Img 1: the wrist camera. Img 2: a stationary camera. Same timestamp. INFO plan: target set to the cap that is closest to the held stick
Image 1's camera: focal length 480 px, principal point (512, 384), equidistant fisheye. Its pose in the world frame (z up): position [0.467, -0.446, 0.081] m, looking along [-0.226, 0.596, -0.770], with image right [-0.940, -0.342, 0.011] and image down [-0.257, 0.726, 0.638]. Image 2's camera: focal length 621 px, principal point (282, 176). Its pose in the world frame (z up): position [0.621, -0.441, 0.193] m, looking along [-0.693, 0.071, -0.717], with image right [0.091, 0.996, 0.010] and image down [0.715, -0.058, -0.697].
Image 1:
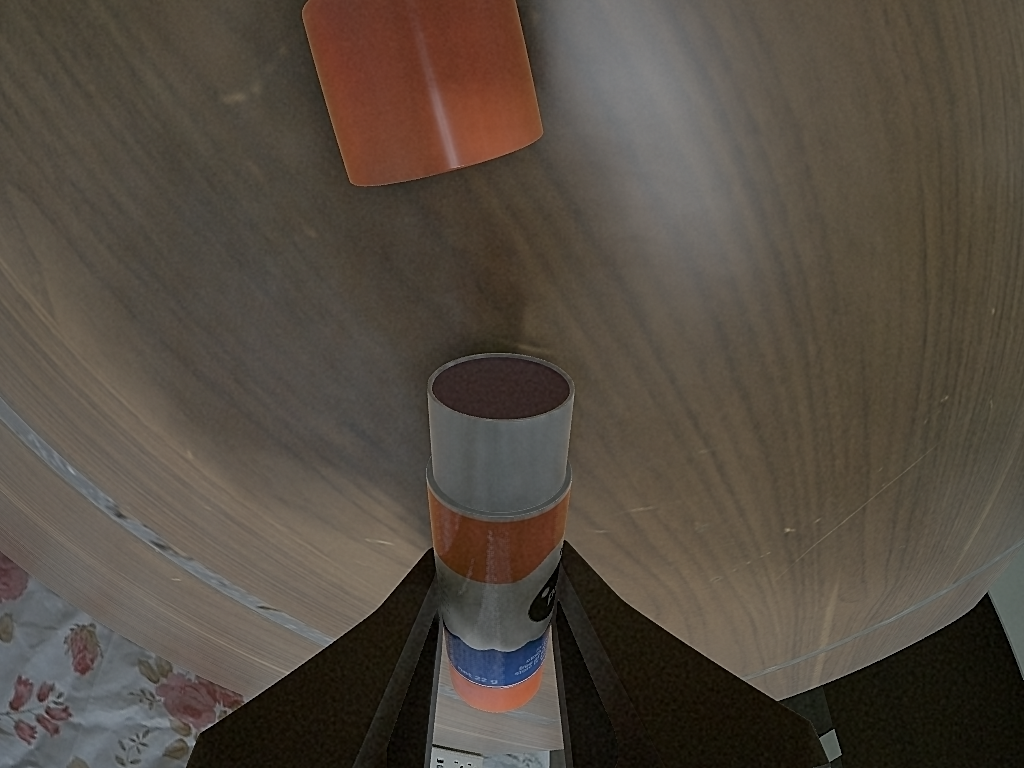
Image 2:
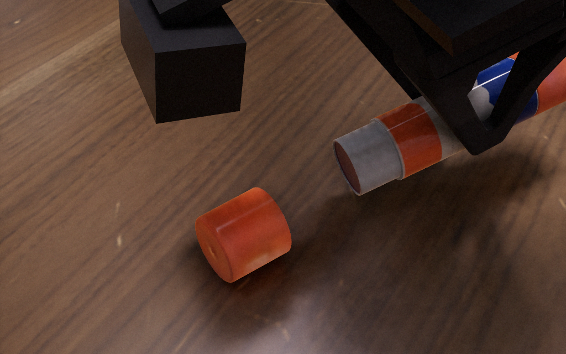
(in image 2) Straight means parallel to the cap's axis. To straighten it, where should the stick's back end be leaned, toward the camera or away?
It should be leaned away from the camera.

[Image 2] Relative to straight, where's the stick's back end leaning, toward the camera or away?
It's leaning toward the camera.

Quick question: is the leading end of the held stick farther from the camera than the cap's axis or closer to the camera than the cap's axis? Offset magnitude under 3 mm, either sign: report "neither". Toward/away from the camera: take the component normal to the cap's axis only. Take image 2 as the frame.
closer

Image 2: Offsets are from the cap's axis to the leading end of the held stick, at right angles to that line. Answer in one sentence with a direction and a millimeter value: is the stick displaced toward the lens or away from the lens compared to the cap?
It is displaced 4.6 mm toward the lens.

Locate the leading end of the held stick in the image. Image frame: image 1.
(501, 382)

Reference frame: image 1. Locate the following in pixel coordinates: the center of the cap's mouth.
(445, 151)

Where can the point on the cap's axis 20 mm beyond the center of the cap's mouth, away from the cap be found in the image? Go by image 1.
(476, 274)

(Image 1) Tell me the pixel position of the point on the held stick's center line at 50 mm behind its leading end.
(497, 579)

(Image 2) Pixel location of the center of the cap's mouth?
(270, 219)

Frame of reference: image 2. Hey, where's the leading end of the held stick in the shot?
(346, 168)

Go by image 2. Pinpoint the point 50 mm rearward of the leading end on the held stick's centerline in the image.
(456, 116)

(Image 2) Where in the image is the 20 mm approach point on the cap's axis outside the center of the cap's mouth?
(312, 197)

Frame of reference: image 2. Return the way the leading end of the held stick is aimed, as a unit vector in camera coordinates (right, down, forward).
[-0.90, 0.42, -0.13]

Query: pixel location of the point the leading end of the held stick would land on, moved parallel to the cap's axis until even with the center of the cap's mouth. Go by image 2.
(269, 208)

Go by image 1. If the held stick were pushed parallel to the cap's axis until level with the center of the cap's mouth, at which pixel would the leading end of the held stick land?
(442, 159)

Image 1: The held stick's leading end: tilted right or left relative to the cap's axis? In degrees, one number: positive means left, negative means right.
-14

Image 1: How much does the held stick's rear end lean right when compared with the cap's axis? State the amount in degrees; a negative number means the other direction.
-14
